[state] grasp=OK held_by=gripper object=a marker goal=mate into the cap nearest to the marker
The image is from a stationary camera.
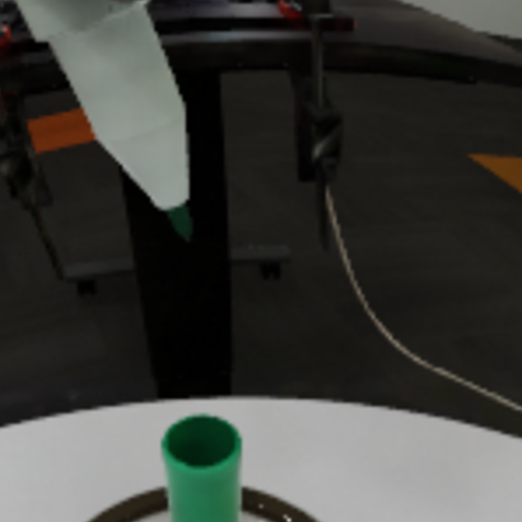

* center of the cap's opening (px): [201, 440]
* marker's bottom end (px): [189, 243]
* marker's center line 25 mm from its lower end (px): [93, 16]
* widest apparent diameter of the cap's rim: 70 px
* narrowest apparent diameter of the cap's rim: 50 px
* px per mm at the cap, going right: 7.5
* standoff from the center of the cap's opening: 2.97 cm
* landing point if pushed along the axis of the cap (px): [202, 441]
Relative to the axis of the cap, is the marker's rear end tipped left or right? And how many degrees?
left, 14°
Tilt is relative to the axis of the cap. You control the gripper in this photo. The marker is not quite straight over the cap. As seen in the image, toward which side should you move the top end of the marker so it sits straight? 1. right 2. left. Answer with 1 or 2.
1
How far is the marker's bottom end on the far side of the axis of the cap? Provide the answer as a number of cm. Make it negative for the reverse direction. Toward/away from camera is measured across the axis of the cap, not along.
-0.01
